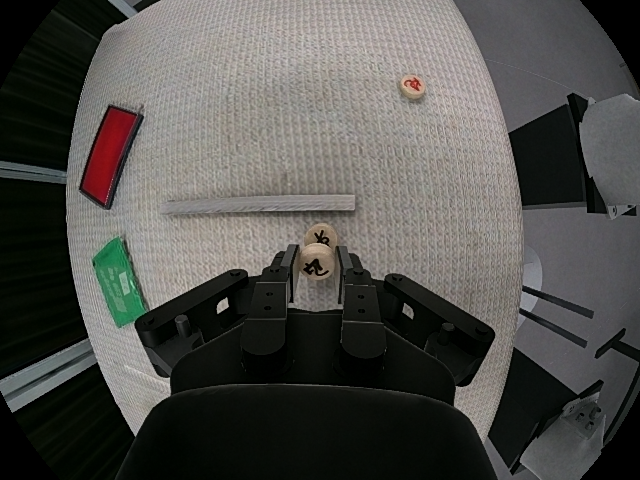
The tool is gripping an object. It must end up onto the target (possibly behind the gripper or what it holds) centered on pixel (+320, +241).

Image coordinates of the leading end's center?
(317, 256)
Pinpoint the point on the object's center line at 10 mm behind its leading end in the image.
(316, 266)
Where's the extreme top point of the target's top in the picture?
(320, 224)
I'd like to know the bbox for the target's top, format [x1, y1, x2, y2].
[304, 225, 337, 257]
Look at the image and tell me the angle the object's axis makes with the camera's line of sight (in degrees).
36 degrees
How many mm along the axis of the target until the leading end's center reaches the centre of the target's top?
Can't tell exactly when looking along the axis: about 0 to 17 mm. A side view would settle it.
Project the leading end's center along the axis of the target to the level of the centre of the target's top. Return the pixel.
(318, 255)
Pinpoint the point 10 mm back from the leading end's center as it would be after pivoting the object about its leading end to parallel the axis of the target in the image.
(316, 259)
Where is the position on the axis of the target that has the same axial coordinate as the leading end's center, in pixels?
(320, 242)
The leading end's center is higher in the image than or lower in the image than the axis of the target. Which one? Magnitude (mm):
Lower, 9.8 mm
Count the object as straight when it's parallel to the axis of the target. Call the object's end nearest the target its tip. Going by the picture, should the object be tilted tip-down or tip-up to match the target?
tip-down
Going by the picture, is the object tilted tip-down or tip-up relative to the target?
tip-up
